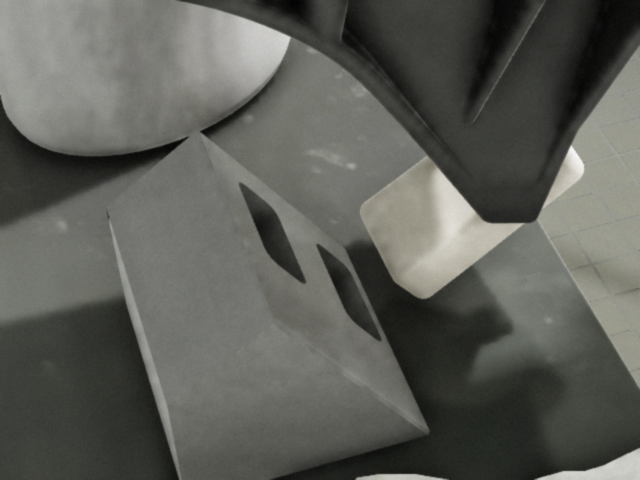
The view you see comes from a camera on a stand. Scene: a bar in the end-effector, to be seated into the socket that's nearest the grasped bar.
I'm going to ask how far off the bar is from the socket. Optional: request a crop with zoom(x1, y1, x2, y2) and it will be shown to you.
zoom(270, 130, 540, 400)
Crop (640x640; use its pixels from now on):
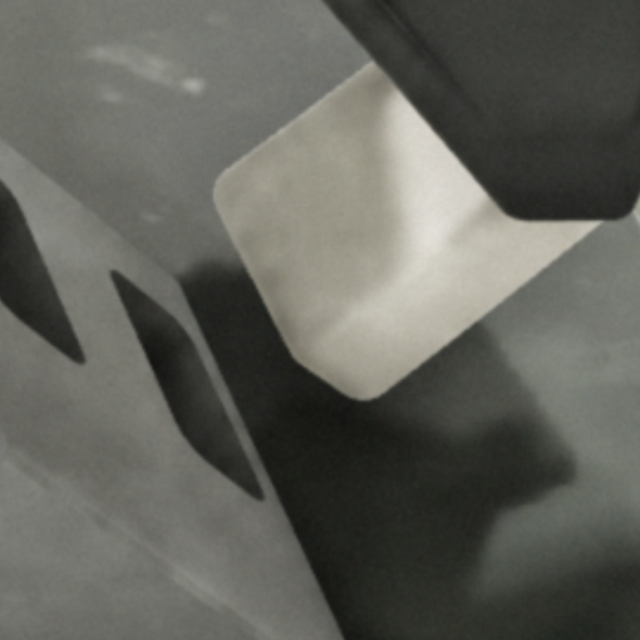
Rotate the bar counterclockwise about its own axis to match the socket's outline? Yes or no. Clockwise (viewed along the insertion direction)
no
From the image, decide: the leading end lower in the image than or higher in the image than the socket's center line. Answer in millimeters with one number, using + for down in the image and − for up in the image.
-1.1
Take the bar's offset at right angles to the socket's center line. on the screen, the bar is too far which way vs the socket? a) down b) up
b
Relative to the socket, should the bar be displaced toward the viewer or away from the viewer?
Toward the viewer
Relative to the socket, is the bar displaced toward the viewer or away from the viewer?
Away from the viewer
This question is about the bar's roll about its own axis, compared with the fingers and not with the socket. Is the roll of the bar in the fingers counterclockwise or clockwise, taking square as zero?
counterclockwise
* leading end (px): (276, 300)
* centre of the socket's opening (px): (186, 384)
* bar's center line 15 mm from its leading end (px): (397, 205)
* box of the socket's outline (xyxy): [103, 259, 272, 512]
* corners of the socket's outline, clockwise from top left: (103, 259), (186, 326), (272, 512), (186, 447)
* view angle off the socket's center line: 76 degrees
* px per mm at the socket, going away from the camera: 2.6
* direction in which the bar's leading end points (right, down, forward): [-0.76, 0.60, 0.24]
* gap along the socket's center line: 11.5 mm
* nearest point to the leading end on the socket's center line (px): (279, 312)
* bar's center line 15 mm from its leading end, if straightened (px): (397, 205)
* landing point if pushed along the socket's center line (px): (184, 371)
